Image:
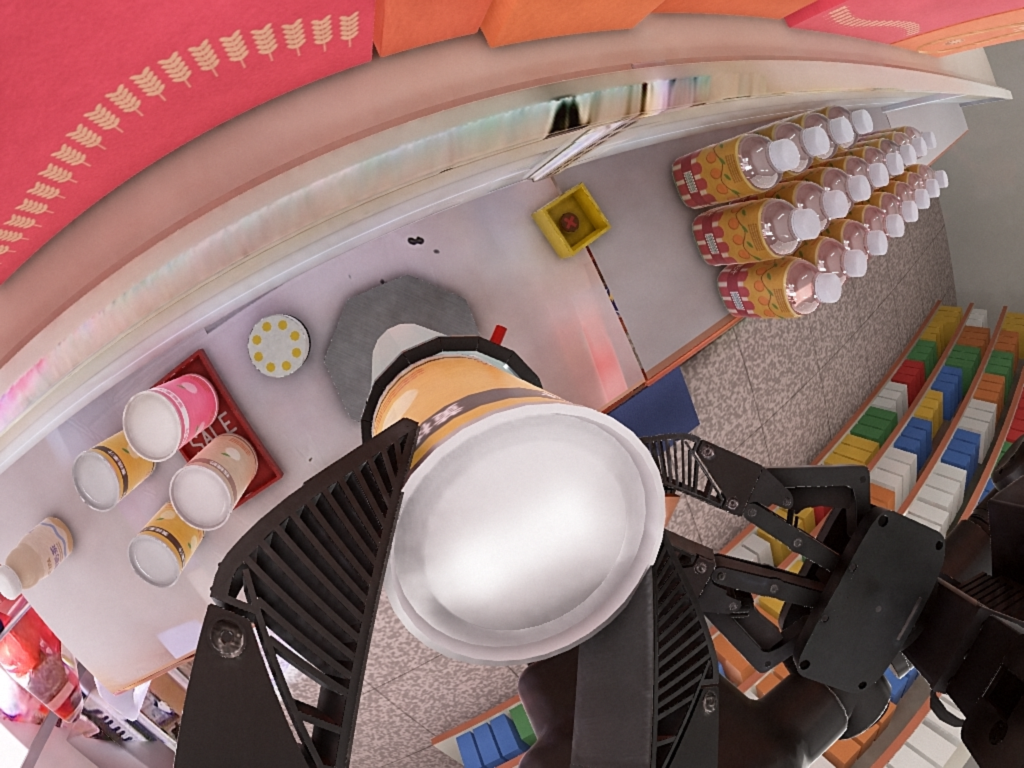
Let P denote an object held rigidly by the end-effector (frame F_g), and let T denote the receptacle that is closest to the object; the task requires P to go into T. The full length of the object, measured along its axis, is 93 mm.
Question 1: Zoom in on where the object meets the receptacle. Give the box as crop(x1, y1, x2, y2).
crop(250, 260, 640, 650)
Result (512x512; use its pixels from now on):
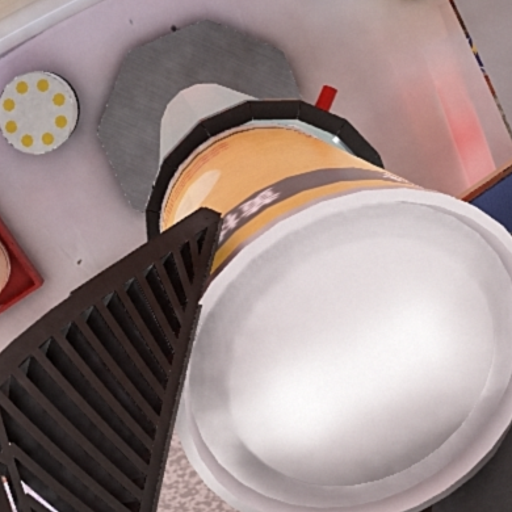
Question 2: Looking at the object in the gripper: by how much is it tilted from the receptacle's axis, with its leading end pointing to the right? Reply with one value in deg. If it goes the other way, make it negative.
-1
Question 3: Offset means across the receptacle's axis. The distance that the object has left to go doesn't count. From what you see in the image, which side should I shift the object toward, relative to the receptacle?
The right
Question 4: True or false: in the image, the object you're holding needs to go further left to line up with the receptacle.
False
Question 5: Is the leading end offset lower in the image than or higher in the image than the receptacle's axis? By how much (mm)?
Higher, 2.0 mm
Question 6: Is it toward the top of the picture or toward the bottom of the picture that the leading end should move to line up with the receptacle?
Down
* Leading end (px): (263, 226)
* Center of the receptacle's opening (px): (276, 228)
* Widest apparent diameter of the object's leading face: 205 px
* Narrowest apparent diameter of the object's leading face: 194 px
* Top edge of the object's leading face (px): (261, 122)
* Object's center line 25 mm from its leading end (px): (281, 252)
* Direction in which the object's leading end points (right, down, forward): [-0.31, -0.16, 0.94]
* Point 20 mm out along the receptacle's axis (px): (290, 248)
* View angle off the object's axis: 19 degrees
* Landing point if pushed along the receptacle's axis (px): (261, 223)
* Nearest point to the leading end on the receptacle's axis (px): (278, 232)
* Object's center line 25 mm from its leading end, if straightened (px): (280, 252)
